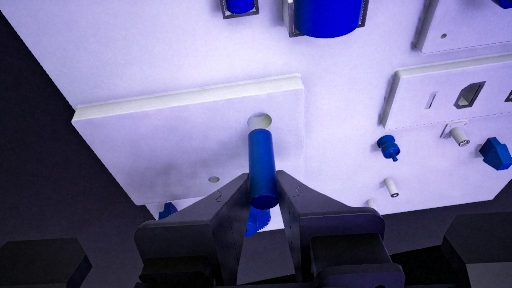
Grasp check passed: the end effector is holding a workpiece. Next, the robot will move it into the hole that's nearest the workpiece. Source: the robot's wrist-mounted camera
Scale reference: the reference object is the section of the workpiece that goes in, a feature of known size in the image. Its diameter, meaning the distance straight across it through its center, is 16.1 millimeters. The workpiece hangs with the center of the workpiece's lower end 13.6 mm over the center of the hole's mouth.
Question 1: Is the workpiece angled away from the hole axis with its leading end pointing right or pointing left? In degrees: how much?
Right, 3.2 deg
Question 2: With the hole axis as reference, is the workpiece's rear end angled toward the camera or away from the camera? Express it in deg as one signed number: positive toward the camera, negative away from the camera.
0.0
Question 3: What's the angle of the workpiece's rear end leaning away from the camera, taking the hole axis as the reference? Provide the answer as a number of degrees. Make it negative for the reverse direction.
0.0
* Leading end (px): (259, 136)
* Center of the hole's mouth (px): (259, 122)
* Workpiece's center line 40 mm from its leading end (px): (263, 187)
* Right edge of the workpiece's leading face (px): (272, 135)
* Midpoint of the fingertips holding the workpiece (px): (265, 176)
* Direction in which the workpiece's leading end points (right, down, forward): [-0.04, -0.74, 0.67]
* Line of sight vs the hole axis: 43.8 deg
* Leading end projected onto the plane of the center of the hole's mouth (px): (257, 122)
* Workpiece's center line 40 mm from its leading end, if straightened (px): (267, 187)
